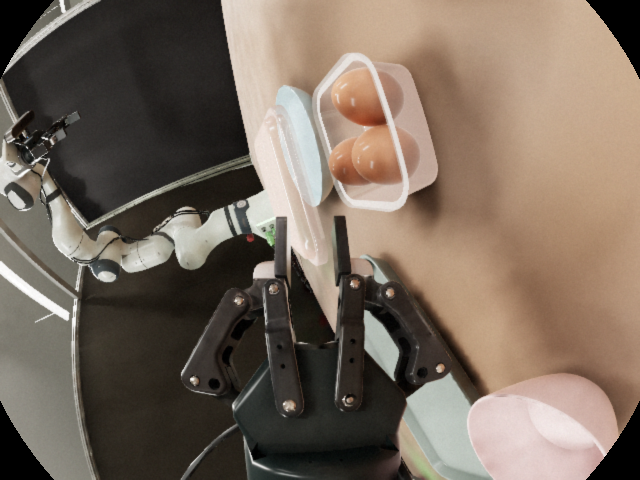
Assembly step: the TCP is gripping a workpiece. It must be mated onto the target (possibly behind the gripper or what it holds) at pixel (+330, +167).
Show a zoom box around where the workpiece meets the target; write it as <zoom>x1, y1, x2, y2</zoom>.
<zoom>190, 50, 410, 270</zoom>
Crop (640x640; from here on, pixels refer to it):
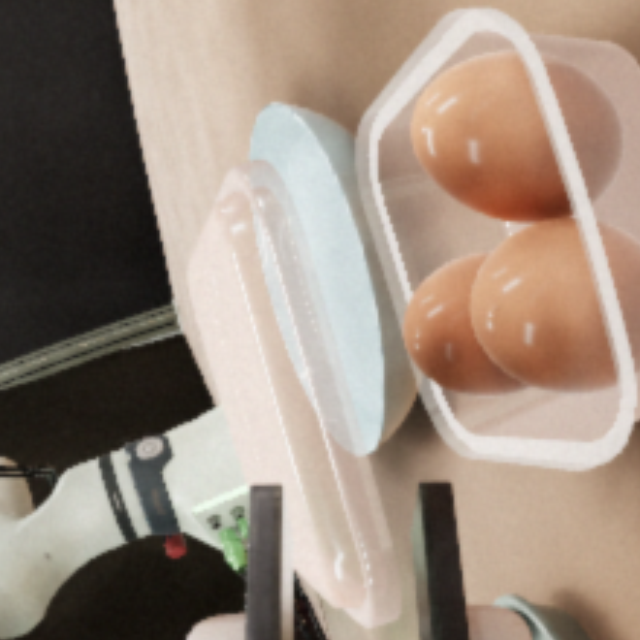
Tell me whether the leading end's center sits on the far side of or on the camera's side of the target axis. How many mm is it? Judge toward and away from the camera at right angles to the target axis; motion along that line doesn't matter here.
0 mm
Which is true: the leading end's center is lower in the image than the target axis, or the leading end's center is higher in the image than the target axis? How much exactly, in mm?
4 mm lower
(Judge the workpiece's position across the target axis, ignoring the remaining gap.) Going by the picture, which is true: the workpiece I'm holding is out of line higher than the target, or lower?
lower
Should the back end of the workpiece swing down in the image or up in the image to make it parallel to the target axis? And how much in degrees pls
0 degrees
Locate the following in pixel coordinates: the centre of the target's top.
(410, 342)
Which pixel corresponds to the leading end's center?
(290, 395)
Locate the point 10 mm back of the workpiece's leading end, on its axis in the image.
(252, 408)
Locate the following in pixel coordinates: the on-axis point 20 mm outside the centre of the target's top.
(338, 363)
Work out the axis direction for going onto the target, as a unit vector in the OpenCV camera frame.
[0.91, -0.34, 0.24]
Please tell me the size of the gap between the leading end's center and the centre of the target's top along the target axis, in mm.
34
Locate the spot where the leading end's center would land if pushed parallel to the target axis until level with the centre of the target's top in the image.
(414, 358)
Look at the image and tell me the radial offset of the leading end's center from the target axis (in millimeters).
4
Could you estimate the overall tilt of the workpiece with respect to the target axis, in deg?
1
